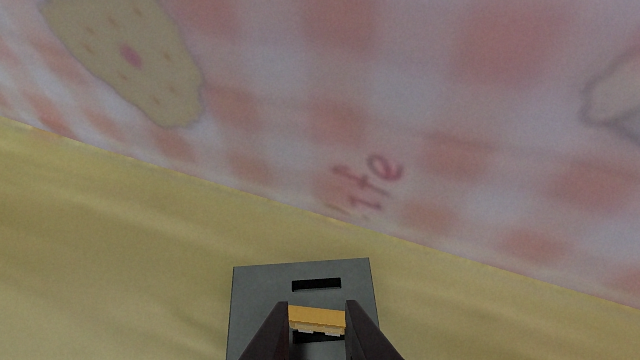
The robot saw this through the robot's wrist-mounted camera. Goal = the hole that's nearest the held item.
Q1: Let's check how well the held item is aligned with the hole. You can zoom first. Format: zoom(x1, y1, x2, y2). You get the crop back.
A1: zoom(260, 250, 370, 360)
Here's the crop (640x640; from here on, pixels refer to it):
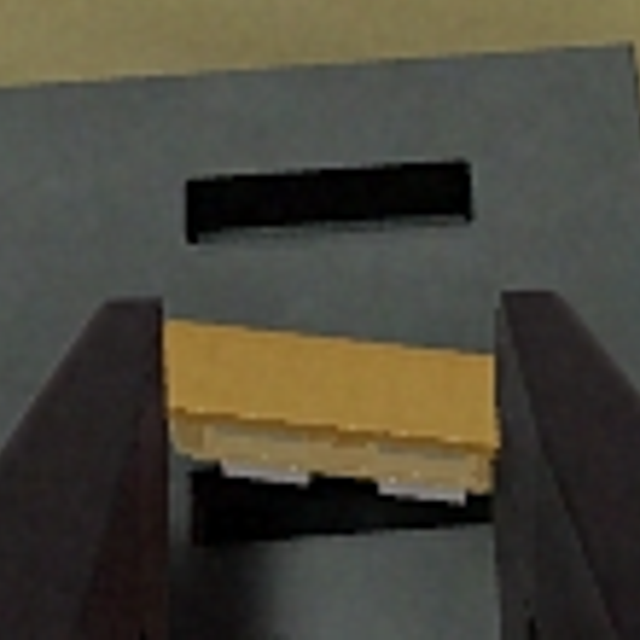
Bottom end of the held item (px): (344, 484)
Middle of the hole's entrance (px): (345, 496)
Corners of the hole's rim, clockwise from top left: (187, 469), (497, 447), (505, 523), (189, 546)
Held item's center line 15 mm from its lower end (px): (336, 400)
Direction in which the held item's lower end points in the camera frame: [0.03, 0.63, 0.78]
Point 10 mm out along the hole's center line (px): (340, 456)
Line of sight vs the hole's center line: 12°
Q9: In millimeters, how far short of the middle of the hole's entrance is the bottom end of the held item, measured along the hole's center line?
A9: Hard to tell when looking along the axis: about 0 to 10 mm. A side view would help.
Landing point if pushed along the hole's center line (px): (347, 508)
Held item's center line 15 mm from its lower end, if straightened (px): (337, 417)
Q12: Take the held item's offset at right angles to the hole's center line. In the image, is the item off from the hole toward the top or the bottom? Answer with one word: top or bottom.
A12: bottom
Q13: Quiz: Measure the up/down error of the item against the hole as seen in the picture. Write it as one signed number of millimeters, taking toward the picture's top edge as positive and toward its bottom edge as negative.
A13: -1 mm
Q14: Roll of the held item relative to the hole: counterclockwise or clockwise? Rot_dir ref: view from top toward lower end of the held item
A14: Clockwise
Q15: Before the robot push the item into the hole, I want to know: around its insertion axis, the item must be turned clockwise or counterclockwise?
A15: Counterclockwise
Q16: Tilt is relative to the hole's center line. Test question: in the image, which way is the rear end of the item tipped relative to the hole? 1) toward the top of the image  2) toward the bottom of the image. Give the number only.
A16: 1
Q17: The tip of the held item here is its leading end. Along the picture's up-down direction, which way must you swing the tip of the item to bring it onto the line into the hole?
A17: Upward
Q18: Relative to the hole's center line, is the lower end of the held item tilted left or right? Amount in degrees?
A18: 0°
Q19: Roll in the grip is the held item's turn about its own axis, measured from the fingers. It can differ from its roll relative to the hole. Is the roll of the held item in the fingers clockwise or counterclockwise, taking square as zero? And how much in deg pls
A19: Clockwise, 8°
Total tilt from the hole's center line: 3°
